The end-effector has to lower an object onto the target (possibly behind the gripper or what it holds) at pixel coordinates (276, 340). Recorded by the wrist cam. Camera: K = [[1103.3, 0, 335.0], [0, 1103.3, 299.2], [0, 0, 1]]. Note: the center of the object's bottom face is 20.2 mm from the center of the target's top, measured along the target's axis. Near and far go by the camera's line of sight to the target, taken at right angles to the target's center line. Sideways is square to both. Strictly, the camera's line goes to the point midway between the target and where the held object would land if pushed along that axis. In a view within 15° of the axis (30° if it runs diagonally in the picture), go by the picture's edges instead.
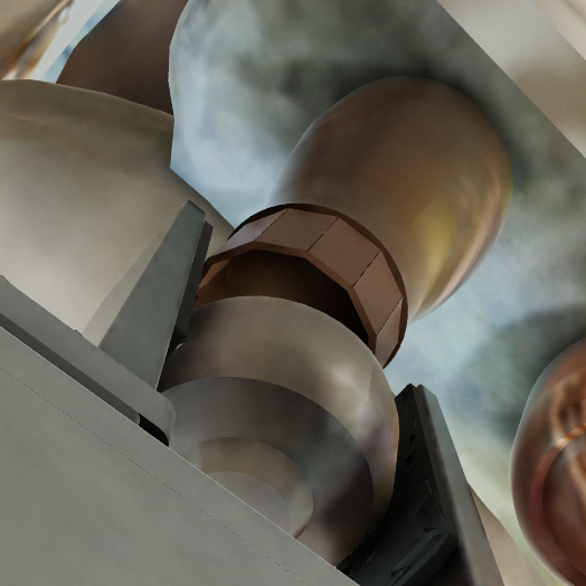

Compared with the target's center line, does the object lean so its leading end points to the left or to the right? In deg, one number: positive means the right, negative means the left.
-12
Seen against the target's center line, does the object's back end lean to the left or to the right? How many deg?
12° right
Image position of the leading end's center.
(265, 409)
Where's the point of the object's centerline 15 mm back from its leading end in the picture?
(248, 467)
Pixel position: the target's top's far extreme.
(224, 407)
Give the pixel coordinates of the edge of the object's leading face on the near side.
(337, 317)
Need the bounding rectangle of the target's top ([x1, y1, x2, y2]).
[181, 242, 375, 432]
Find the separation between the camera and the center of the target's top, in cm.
19.2 cm
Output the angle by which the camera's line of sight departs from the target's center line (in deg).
33
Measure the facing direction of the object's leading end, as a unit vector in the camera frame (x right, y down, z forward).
[0.11, -0.48, 0.87]
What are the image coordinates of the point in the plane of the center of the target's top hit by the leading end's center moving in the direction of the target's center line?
(307, 353)
